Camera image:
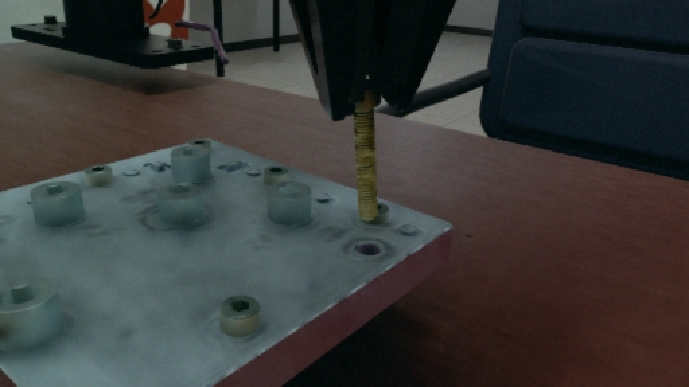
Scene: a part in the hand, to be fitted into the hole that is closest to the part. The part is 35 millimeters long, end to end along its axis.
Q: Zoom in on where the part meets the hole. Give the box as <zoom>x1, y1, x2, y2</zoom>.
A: <zoom>270, 80, 450, 260</zoom>
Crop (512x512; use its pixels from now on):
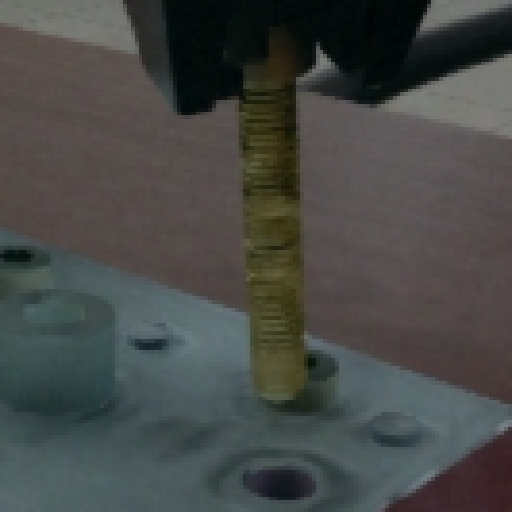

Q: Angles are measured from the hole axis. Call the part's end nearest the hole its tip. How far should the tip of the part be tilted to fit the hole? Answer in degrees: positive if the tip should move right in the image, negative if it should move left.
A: -5°

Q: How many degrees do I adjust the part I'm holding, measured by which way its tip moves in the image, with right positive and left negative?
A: -5°

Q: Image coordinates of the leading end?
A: [280, 392]

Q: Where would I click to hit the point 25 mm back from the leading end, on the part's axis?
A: [268, 126]

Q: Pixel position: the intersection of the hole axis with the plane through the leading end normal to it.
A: [287, 389]

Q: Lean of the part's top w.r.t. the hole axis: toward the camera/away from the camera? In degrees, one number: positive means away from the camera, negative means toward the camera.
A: -5

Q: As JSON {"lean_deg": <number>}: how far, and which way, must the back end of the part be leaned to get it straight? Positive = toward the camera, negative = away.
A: {"lean_deg": -5}

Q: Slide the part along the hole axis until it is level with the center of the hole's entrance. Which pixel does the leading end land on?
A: [274, 483]

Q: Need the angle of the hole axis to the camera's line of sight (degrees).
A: 61°
